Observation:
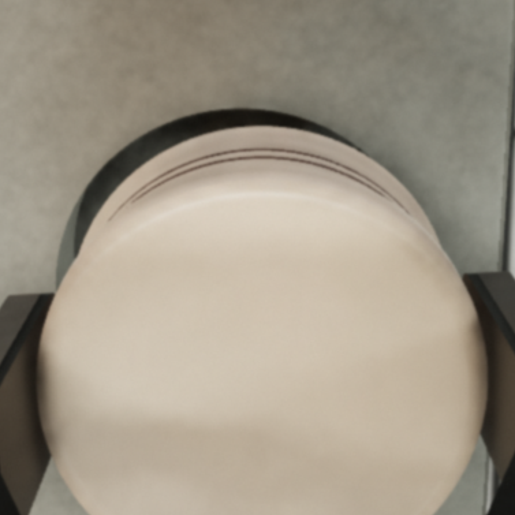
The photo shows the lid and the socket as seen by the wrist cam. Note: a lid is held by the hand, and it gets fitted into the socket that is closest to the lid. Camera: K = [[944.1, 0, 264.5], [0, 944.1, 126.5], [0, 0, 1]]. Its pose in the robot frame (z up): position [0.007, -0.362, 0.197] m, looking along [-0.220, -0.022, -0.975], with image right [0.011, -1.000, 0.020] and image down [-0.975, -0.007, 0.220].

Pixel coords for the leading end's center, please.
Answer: [261, 308]

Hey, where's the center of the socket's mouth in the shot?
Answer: [241, 289]

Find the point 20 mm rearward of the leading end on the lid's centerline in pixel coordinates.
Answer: [262, 363]

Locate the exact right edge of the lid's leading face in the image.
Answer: [449, 305]

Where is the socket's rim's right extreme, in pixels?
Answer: [426, 286]

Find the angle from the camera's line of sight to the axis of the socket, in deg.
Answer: 22°

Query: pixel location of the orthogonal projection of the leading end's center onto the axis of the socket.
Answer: [241, 306]

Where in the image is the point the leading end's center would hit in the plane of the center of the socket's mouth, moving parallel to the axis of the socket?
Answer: [260, 291]

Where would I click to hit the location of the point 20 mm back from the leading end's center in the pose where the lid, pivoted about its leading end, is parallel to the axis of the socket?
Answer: [263, 362]

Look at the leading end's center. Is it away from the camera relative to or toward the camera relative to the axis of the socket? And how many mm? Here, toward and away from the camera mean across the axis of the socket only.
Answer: Away, 0.5 mm

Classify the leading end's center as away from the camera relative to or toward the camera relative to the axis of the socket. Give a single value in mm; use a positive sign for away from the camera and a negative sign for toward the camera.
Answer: 0.5

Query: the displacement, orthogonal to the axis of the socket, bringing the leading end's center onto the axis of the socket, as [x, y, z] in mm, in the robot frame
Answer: [0.4, 3.4, 0.0]

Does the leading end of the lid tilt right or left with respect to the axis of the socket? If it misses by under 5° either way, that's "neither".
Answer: neither

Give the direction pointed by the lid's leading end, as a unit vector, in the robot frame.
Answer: [0.01, -0.01, -1.00]

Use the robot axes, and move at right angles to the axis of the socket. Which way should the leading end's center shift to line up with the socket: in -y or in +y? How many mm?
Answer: +y, 3.4 mm

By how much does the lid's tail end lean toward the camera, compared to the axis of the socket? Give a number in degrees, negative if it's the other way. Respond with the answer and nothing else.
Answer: -1

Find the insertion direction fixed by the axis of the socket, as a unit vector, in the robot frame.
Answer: [0.00, 0.00, -1.00]
